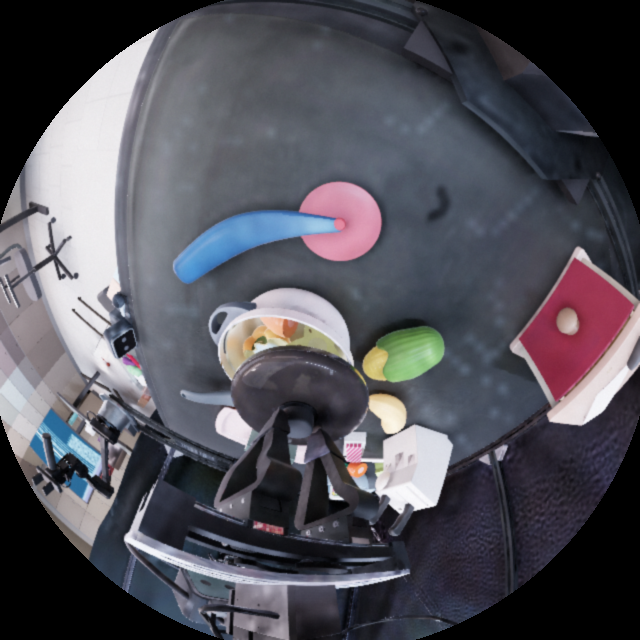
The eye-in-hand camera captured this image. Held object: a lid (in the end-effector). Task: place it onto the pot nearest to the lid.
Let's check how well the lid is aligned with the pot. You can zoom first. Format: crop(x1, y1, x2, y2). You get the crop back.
crop(230, 200, 500, 470)
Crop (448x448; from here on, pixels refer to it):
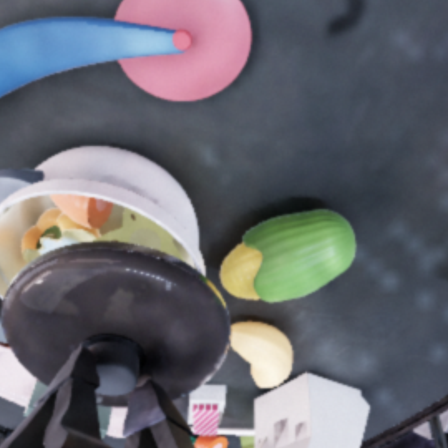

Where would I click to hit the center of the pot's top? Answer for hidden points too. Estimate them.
x=86, y=287

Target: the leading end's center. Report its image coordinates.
x=114, y=334

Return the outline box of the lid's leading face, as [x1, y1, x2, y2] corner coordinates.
[4, 239, 229, 397]

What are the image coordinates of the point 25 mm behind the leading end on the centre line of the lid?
x=109, y=373

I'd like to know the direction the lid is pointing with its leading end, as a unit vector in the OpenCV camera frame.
[0.03, -0.45, 0.89]

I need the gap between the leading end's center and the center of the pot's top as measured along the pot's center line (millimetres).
14.7 mm

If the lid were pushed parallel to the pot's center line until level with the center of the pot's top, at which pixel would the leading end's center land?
x=119, y=311

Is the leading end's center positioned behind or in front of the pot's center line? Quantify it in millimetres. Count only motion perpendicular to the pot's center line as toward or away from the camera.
Behind, 13.3 mm

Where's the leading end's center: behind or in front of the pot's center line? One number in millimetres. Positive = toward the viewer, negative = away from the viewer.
-13.3

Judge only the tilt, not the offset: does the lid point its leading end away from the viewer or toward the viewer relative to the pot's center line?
Away

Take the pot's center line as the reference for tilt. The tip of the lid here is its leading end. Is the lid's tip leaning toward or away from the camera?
It's leaning away from the camera.

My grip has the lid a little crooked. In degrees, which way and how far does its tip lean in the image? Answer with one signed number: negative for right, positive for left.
3°

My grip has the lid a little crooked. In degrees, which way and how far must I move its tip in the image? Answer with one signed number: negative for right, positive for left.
-3°
